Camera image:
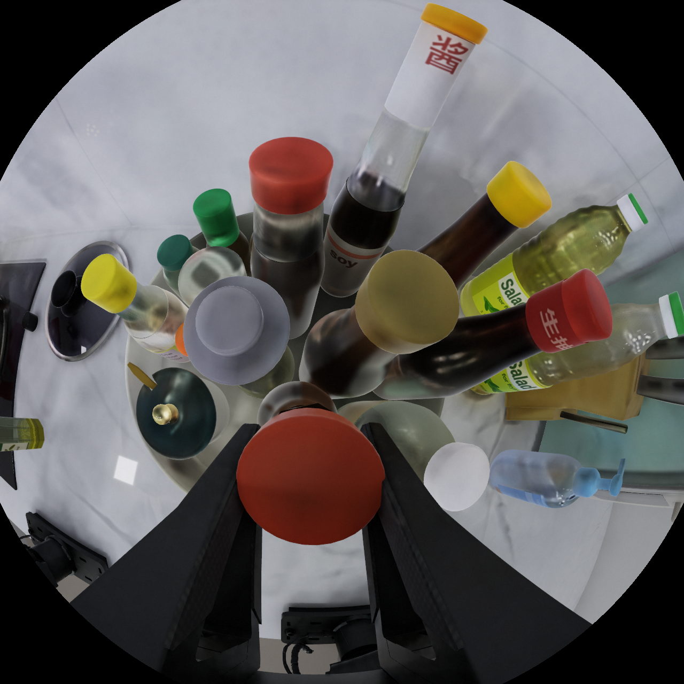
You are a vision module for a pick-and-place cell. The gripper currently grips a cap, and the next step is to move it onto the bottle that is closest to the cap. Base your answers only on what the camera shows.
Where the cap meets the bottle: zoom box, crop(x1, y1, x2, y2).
crop(210, 340, 440, 570)
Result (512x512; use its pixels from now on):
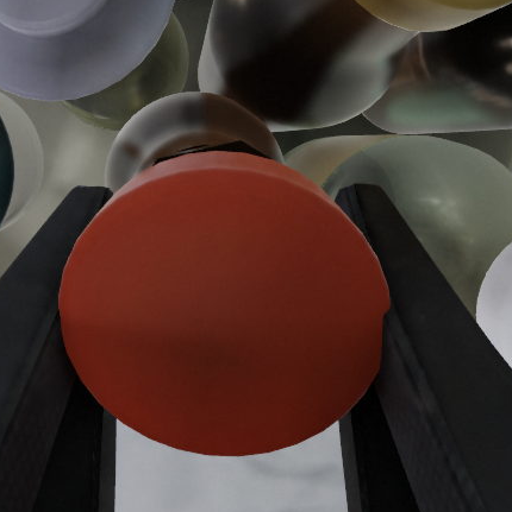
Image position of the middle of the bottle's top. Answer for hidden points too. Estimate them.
(223, 249)
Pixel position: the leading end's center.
(224, 280)
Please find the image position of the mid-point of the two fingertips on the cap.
(225, 214)
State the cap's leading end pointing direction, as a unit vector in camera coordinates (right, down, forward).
[-0.13, 0.11, 0.99]
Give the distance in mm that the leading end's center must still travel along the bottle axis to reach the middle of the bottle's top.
Unclear from nearly end-on: roughly 0 to 8 mm. A look from the side would help.
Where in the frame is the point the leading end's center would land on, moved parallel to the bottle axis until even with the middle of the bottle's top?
(223, 275)
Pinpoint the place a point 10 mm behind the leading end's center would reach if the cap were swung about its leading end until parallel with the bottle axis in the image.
(232, 304)
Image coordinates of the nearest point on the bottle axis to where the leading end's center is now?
(225, 252)
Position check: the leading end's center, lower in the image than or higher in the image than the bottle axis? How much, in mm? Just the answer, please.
3.2 mm lower
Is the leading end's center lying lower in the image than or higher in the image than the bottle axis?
lower
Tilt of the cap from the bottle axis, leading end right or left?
right
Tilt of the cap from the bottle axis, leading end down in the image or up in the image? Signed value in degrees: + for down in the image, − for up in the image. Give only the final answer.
-7
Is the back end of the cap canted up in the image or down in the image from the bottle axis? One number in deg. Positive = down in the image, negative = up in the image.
7
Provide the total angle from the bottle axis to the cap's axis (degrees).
8
